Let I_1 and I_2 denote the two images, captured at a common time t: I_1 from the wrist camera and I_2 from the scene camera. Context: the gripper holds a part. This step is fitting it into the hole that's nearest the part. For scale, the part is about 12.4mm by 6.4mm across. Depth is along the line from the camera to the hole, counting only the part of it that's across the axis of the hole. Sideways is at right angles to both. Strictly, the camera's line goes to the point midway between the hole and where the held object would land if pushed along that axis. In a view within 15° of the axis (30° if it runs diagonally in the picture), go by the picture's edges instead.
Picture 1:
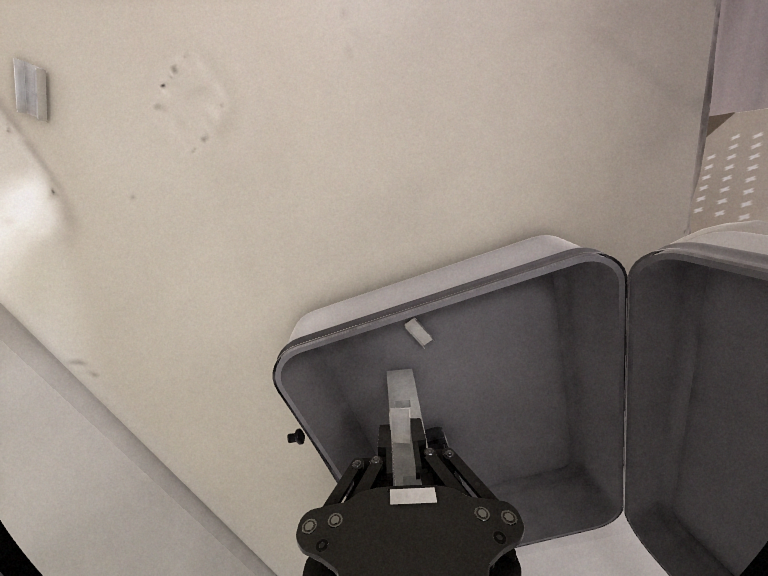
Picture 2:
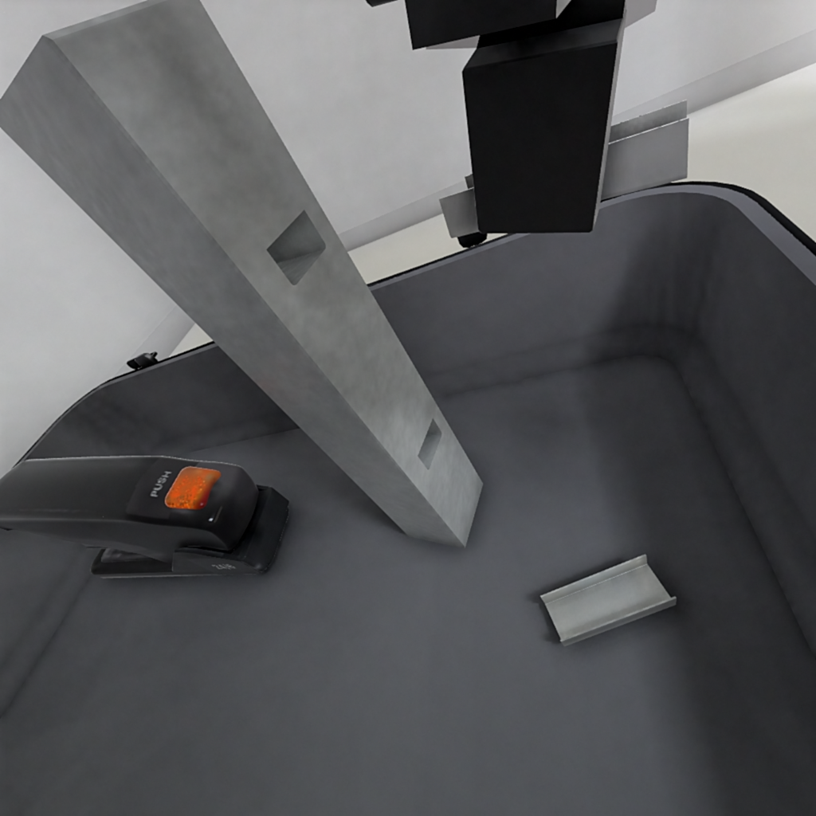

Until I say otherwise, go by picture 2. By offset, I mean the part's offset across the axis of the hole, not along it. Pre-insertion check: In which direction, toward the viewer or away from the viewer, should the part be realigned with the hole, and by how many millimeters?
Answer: Toward the viewer, 6.9 mm

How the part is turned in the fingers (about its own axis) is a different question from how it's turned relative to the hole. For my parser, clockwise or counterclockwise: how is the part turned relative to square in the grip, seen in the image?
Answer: clockwise

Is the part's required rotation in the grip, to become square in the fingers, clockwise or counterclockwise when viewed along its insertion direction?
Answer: Counterclockwise

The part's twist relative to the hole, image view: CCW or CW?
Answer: CW

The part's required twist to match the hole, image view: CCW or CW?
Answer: CCW
